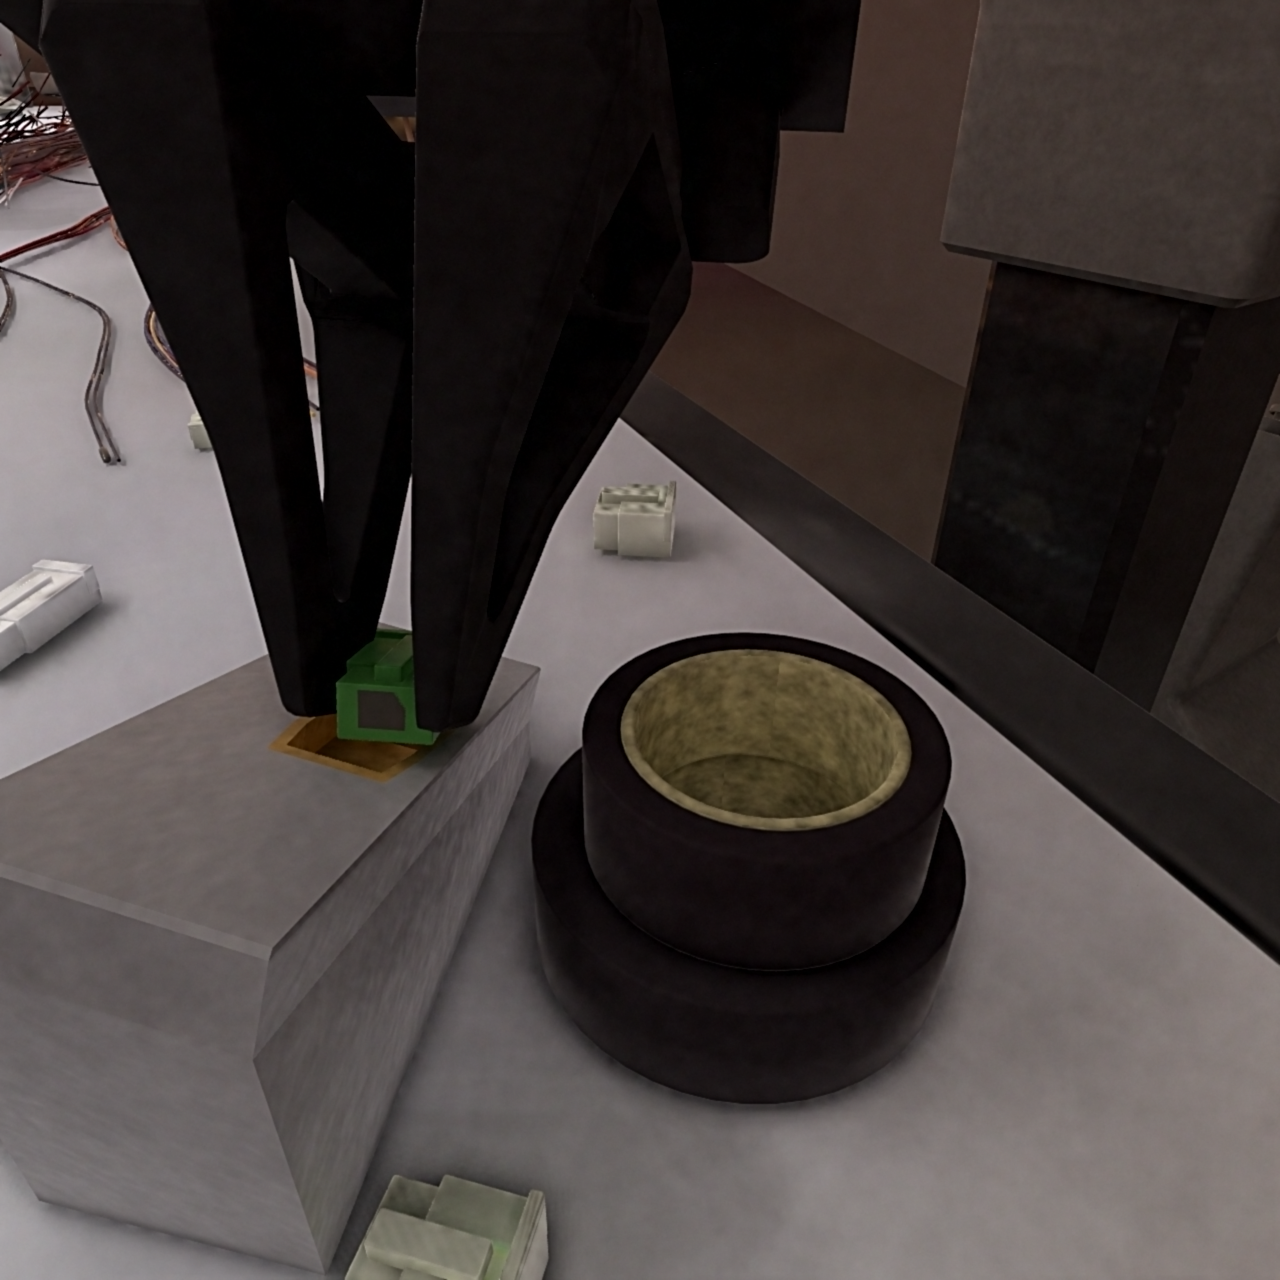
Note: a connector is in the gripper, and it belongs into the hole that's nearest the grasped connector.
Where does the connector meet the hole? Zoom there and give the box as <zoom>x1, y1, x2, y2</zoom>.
<zoom>220, 510, 620, 910</zoom>
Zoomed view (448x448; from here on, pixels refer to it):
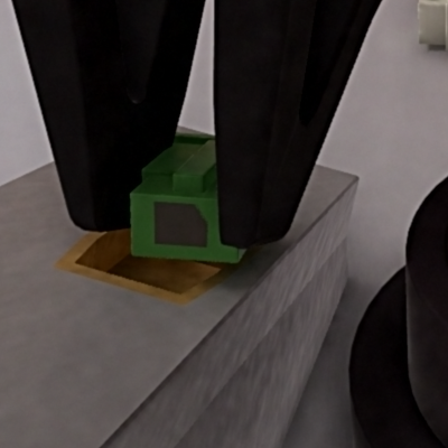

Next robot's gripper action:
Swing the connector's back end 10 degrees right and 2 degrees towards the camera, pivoting on its leading end. Twist it 7 degrees clockwise, as seen from its back end. Move the connector 4.4 mm left and 0.7 mm towards the camera. Then slide it straight in.

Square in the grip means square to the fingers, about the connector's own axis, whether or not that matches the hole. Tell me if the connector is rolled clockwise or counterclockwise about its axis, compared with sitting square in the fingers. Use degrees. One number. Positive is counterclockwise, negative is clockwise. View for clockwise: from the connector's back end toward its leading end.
8

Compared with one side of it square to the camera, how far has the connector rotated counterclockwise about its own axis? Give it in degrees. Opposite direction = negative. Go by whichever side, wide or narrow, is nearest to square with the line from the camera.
-15
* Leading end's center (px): (209, 232)
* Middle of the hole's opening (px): (168, 246)
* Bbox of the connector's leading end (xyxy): [121, 201, 284, 268]
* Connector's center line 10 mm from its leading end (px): (209, 153)
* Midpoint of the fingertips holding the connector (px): (184, 236)
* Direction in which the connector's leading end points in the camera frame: [-0.06, 0.96, 0.26]
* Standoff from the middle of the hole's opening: 2.3 mm
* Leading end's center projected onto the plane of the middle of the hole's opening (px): (206, 250)
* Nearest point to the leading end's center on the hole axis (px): (171, 229)
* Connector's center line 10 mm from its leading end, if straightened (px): (224, 155)
